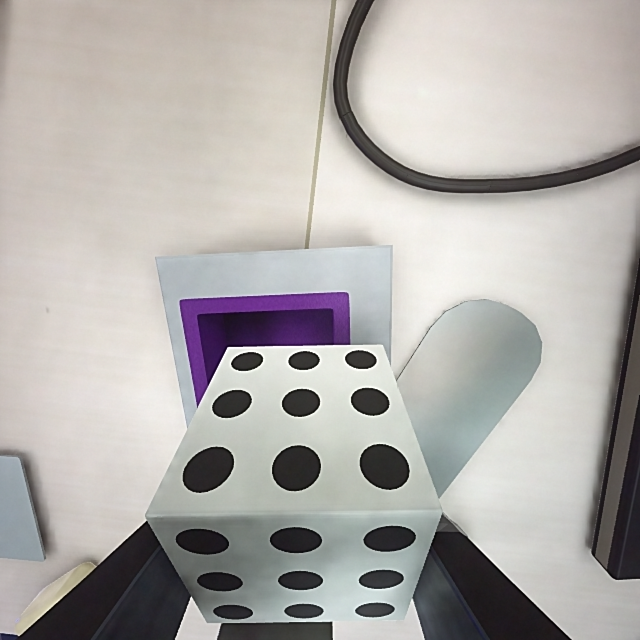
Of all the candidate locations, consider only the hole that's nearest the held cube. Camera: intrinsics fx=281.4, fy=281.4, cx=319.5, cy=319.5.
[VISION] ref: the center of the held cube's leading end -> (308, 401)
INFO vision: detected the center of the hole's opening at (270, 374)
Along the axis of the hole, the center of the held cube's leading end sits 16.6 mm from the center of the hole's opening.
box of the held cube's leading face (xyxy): [227, 343, 383, 448]
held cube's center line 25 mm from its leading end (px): (305, 457)
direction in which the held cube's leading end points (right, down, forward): [-0.01, -0.48, 0.88]
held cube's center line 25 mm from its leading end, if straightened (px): (303, 442)
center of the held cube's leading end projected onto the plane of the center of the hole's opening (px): (310, 383)
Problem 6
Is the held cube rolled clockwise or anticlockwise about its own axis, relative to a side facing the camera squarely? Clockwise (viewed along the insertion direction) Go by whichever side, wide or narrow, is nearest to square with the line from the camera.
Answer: anticlockwise
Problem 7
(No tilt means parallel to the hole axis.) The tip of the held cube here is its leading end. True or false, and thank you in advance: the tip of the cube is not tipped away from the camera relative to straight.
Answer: True
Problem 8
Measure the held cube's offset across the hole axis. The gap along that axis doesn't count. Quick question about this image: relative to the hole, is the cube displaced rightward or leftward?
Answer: It's displaced rightward.
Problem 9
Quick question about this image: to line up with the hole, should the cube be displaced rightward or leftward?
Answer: It should be displaced leftward.
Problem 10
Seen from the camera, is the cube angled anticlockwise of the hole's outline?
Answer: No
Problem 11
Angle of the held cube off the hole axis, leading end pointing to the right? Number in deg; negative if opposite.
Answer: -5
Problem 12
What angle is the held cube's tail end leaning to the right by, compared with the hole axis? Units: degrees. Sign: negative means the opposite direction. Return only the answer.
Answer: 5
